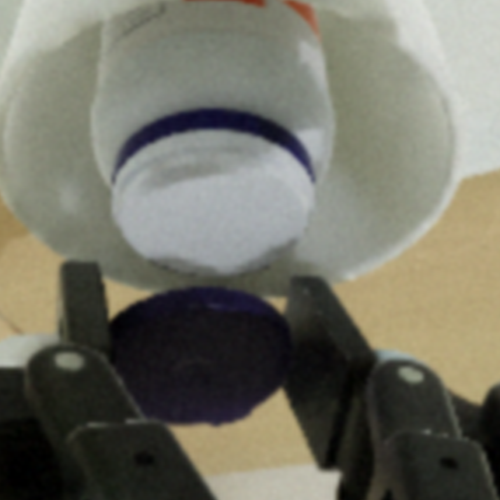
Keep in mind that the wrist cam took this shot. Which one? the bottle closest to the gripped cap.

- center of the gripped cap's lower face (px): (194, 354)
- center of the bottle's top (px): (213, 224)
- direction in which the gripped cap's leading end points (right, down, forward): [0.02, -0.76, 0.65]
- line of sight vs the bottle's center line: 53.3°
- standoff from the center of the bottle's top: 17.6 mm
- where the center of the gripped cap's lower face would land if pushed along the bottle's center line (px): (195, 277)

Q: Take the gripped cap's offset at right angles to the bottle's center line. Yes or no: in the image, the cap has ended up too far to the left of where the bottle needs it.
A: Yes

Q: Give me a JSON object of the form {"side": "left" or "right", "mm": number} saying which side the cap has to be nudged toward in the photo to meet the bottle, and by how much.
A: {"side": "right", "mm": 3.3}

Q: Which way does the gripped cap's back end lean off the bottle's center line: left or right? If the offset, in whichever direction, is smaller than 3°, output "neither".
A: right

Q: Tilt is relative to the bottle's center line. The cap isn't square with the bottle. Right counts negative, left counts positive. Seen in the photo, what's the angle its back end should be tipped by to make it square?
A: 6.5°

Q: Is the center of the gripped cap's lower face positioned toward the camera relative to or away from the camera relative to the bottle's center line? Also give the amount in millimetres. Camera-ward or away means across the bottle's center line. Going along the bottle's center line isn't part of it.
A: away, 17.9 mm

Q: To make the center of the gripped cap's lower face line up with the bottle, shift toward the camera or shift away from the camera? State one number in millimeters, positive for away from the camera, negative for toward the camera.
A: -17.9

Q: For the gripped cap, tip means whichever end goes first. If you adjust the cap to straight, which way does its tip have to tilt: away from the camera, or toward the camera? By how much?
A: Toward the camera, 8.9 degrees
